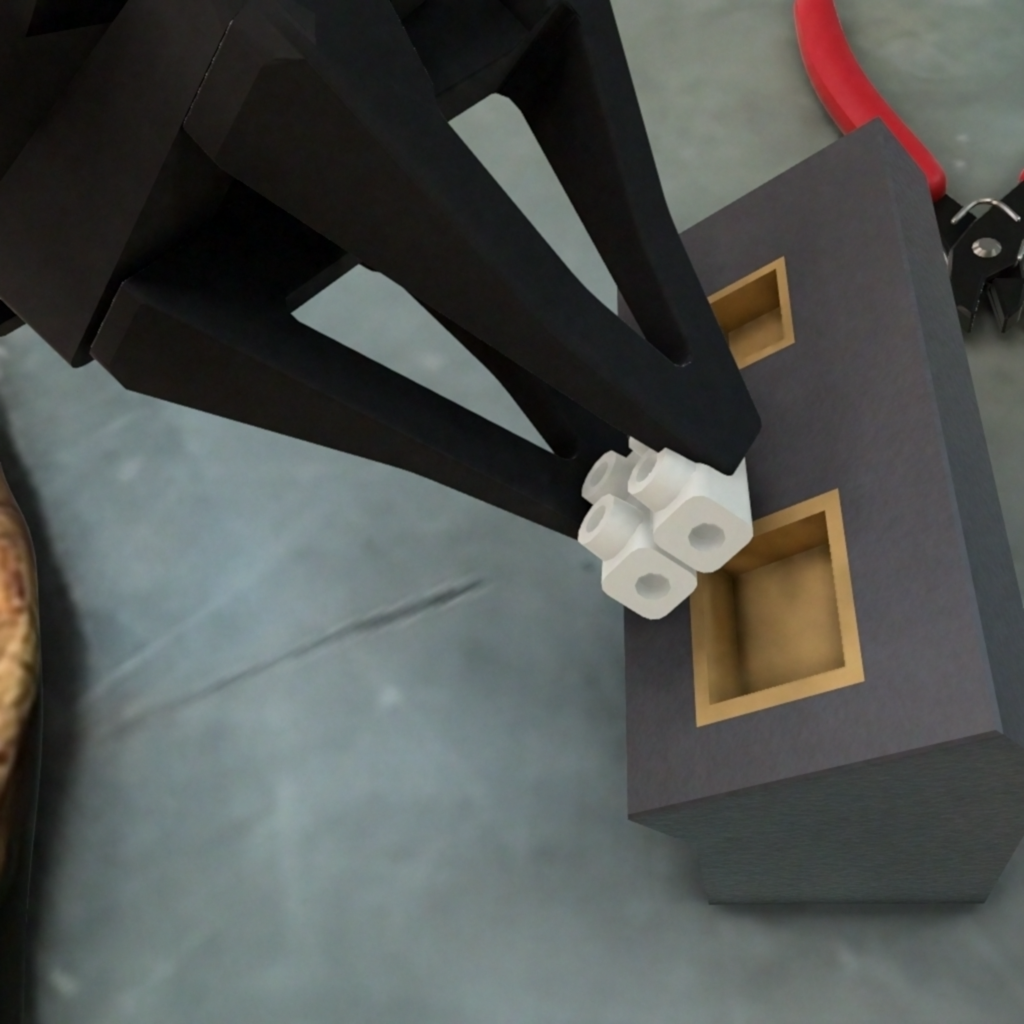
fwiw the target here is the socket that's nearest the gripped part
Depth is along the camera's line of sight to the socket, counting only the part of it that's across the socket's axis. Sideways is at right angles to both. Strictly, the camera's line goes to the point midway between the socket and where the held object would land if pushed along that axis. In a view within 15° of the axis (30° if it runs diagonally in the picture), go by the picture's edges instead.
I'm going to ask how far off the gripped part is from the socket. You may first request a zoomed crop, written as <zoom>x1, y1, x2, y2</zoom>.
<zoom>440, 320, 920, 800</zoom>
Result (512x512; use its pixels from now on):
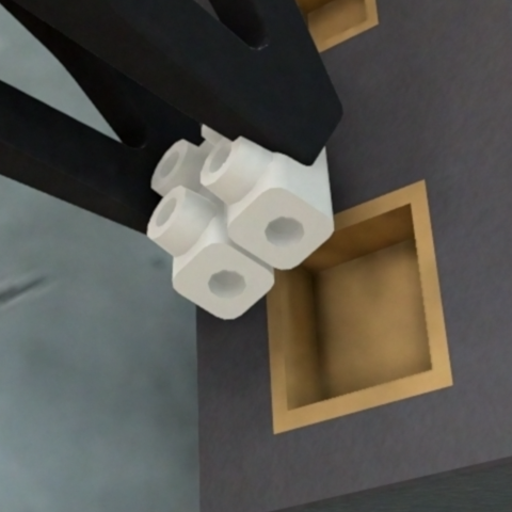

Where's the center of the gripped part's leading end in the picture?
(280, 218)

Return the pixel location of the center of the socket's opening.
(349, 306)

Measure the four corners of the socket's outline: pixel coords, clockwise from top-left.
(277, 253), (410, 202), (432, 369), (287, 411)

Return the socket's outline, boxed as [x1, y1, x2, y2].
[277, 202, 432, 411]

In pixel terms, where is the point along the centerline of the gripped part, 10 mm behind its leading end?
(221, 179)

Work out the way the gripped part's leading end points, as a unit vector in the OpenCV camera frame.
[0.81, 0.51, 0.29]

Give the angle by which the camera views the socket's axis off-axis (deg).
39

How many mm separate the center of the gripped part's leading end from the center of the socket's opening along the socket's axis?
16 mm

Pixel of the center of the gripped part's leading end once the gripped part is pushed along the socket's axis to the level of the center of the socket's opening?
(348, 264)

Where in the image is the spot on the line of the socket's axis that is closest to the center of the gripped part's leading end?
(280, 262)

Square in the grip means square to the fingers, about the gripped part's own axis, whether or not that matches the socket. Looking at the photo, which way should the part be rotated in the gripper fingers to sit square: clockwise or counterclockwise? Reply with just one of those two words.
clockwise

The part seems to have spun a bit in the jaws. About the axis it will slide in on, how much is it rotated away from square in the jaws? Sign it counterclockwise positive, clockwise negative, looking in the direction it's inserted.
15°

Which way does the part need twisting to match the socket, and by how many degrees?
Clockwise, 14°

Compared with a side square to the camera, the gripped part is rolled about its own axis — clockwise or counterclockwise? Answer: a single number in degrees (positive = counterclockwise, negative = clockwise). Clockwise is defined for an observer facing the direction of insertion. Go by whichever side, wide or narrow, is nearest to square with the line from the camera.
-29

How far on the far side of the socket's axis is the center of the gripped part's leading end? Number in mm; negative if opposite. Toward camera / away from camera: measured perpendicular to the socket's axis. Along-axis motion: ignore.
4

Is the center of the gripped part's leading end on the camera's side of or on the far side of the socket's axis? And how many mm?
4 mm to the far side

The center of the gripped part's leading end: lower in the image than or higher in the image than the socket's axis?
higher

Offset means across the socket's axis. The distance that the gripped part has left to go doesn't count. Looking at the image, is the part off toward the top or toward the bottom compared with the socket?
It's off toward the top of the image.

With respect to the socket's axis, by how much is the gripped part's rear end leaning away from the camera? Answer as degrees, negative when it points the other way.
21

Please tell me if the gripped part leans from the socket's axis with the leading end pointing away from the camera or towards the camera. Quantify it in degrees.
21 degrees towards
